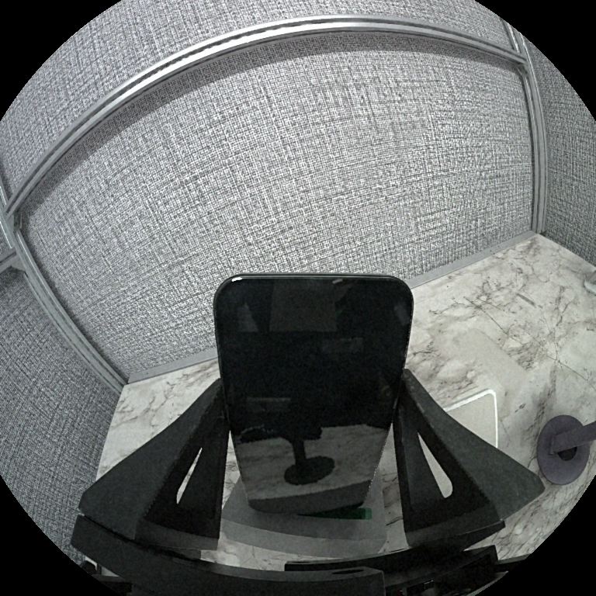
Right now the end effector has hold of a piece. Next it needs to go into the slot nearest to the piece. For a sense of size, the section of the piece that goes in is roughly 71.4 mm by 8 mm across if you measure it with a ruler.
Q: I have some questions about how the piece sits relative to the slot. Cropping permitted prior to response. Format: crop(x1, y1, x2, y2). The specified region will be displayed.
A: crop(130, 180, 500, 550)
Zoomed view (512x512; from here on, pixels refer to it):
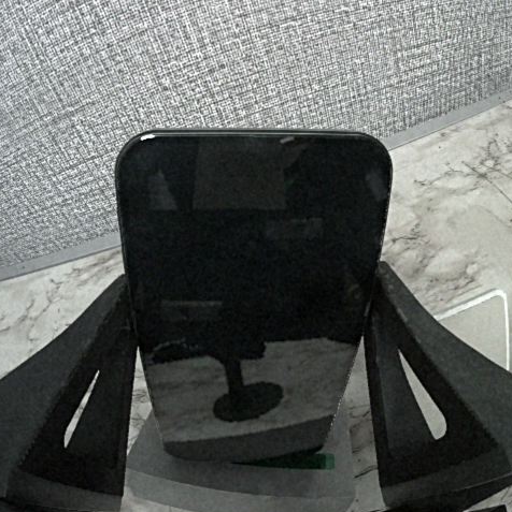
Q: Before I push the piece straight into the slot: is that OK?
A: No. Tilt the piece's back end 4° away from the camera, pivoting on its leading end. Twist it 10° clockwise, as seen from its back end. Move the piece 0.002 m right. Then push it straight in.
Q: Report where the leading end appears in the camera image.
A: (244, 456)
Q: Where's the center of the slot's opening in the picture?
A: (248, 457)
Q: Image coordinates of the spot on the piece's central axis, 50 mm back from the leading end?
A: (247, 398)
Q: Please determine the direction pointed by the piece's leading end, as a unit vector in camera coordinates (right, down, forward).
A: [-0.01, 0.98, 0.20]
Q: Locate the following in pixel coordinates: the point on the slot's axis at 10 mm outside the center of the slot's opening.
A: (249, 447)
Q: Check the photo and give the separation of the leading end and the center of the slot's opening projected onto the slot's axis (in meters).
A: 0.001 m
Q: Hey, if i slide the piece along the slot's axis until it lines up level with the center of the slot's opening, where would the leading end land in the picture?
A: (244, 457)
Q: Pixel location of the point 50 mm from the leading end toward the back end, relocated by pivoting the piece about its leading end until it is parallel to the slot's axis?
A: (248, 392)
